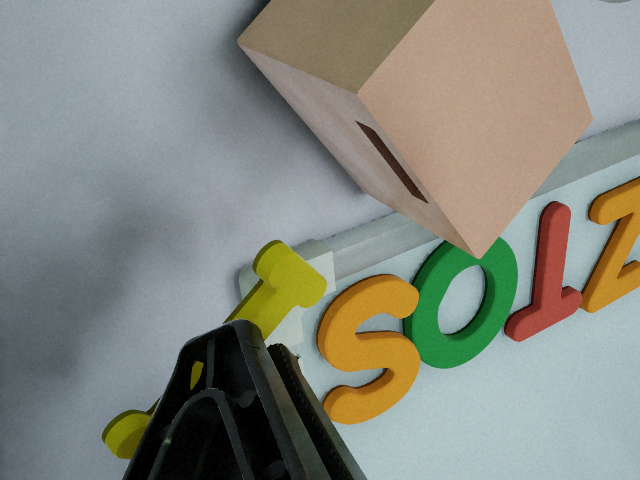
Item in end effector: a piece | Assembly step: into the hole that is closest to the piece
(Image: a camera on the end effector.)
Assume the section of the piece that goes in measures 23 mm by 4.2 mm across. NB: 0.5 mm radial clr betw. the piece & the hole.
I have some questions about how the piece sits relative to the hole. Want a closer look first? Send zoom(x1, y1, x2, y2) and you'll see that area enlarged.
zoom(220, 130, 530, 440)
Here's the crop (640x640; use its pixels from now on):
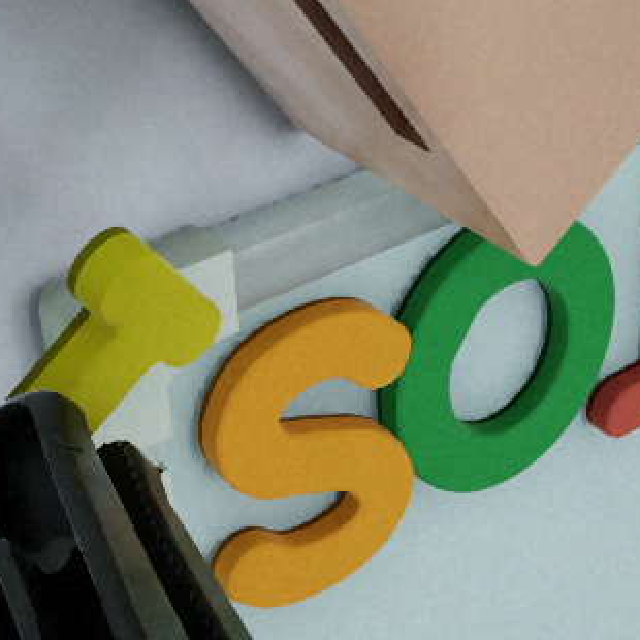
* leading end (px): (179, 271)
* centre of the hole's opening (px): (360, 72)
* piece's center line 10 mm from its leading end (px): (105, 359)
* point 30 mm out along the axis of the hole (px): (141, 334)
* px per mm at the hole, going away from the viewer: 2.6
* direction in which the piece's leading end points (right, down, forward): [0.64, -0.76, 0.07]
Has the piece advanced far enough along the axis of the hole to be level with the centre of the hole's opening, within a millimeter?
no
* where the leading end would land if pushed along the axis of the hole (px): (351, 65)
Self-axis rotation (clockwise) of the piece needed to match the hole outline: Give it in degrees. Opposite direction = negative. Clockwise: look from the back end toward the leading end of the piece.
-18
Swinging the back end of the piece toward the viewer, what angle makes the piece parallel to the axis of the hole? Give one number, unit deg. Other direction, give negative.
0
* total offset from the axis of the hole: 0.9 mm
